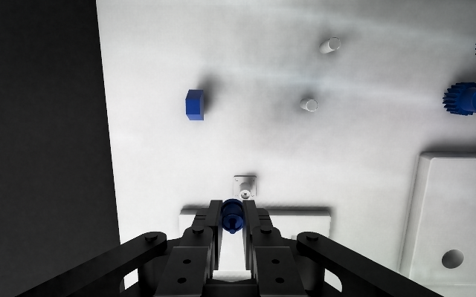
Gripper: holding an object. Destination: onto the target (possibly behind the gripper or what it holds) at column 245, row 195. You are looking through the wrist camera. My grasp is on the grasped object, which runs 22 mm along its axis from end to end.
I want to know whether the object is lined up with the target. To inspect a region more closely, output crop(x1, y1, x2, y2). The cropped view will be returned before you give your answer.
crop(180, 160, 280, 260)
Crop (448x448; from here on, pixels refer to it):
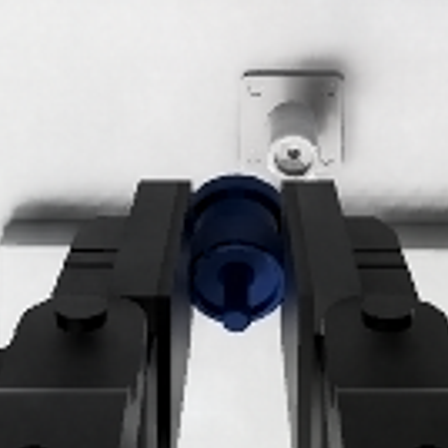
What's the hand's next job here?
Tilt the object's tail end 9.5° towards the camera, pivoting on its leading end. Move the object 8.6 mm right and 3.3 mm away from the camera. Then slide it straight on.
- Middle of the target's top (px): [294, 158]
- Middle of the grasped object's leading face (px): [236, 215]
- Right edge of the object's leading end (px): [288, 214]
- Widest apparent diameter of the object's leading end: 104 px
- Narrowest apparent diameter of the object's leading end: 86 px
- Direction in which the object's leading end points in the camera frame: [-0.02, -0.39, 0.92]
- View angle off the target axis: 23.4°
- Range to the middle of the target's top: 19.3 cm
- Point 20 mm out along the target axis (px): [298, 215]
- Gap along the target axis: 26.7 mm
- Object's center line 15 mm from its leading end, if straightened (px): [234, 269]
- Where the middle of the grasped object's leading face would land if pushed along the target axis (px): [239, 140]
